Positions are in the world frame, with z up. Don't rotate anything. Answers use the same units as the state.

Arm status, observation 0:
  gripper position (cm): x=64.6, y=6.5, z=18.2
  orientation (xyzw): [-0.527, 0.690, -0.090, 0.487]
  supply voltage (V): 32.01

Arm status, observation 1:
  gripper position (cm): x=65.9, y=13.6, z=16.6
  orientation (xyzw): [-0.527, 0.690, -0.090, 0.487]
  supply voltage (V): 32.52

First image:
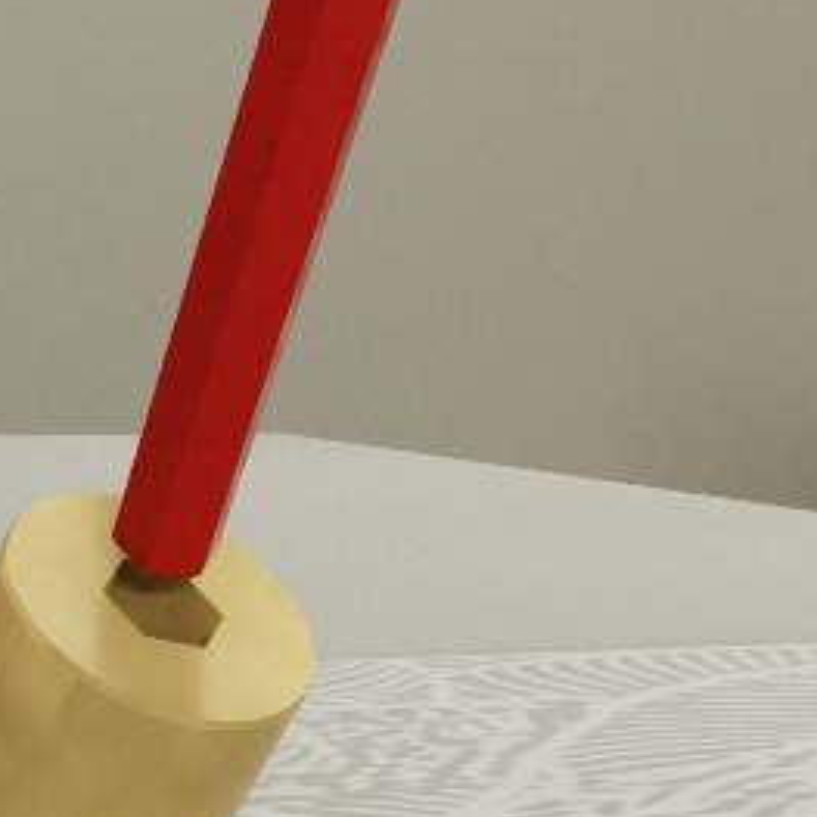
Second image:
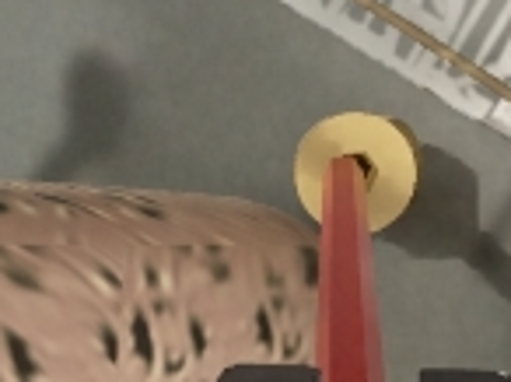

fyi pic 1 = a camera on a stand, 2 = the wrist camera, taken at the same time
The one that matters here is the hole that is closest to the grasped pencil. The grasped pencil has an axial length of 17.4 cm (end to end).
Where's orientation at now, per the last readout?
[-0.527, 0.690, -0.090, 0.487]
